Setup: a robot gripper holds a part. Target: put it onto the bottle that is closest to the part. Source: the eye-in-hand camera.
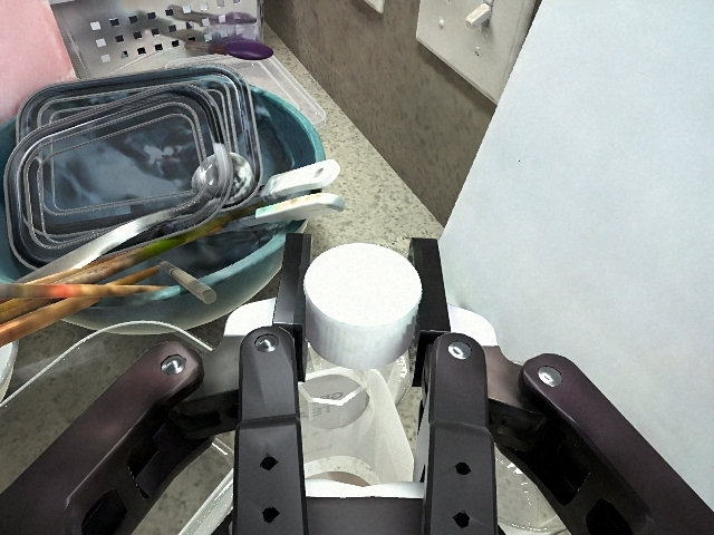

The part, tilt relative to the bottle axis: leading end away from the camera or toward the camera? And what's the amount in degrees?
5 degrees toward

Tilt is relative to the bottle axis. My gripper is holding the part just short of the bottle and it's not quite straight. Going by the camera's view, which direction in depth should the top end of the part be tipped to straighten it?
Toward the camera

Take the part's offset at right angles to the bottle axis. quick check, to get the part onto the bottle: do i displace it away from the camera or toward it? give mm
toward the camera, 1 mm

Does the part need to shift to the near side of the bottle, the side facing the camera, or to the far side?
near
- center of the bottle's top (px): x=330, y=368
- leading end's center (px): x=359, y=324
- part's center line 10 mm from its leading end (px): x=361, y=299
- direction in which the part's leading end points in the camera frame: [-0.06, 0.72, 0.69]
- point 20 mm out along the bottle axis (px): x=330, y=330
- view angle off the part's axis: 40 degrees

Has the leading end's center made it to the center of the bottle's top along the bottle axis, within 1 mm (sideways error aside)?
no
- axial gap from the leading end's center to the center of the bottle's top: 23 mm
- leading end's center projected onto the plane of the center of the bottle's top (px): x=355, y=367
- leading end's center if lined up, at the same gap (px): x=330, y=325
